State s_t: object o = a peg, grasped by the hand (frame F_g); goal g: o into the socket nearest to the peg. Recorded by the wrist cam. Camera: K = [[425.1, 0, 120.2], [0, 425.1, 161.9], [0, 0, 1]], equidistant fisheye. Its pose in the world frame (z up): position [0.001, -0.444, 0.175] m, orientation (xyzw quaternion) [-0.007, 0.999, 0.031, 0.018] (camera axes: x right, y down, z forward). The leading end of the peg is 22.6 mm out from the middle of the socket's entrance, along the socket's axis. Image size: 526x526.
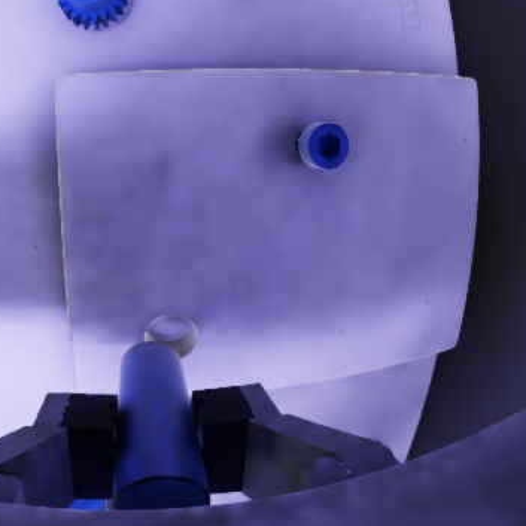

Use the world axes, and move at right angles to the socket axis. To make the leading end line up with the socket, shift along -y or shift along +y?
+y
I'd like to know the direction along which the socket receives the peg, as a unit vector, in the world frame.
[0.00, 0.00, -1.00]
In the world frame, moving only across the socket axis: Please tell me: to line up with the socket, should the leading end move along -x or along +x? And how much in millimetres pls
7 mm -x
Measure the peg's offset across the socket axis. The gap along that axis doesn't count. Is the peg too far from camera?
No
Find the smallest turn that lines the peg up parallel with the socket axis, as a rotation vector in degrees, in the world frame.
[-1, 0, 0]
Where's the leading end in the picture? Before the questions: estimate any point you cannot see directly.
(150, 366)
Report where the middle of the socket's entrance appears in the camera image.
(171, 338)
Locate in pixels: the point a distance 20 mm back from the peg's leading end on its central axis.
(153, 410)
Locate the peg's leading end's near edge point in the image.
(147, 340)
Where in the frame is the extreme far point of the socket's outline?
(173, 360)
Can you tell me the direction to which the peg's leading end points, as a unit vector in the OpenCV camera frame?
[0.03, -0.05, 1.00]
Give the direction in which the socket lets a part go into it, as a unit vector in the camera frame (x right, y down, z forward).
[0.04, -0.06, 1.00]
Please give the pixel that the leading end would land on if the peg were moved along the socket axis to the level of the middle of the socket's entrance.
(148, 330)
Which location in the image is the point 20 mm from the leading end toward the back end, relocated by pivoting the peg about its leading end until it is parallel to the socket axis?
(153, 411)
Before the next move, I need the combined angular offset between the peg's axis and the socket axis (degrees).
1
